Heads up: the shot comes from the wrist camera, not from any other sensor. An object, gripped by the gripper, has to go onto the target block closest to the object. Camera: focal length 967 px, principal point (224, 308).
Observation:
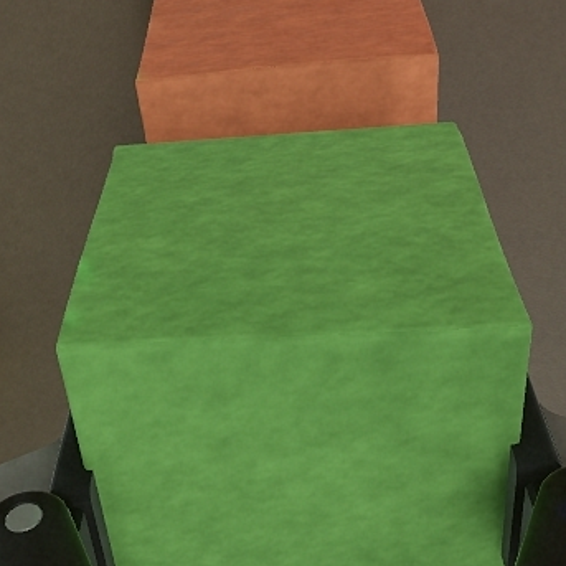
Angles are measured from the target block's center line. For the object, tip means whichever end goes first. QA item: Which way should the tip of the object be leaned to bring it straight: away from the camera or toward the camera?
The tip should be leaned 4° toward the camera.

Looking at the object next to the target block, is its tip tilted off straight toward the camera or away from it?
Its tip is tilted off away from the camera.

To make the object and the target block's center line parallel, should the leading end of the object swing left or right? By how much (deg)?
1° right

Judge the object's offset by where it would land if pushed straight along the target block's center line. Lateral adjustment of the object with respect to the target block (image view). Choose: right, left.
Right
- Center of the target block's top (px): (294, 195)
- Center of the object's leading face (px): (291, 275)
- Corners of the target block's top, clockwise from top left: (131, 78), (440, 49), (435, 295), (177, 312)
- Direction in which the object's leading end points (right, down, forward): [0.03, -0.58, 0.82]
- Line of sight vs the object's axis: 33°
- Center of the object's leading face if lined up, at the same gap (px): (297, 275)
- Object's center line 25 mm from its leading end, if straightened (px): (293, 360)
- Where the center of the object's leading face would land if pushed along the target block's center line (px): (289, 195)
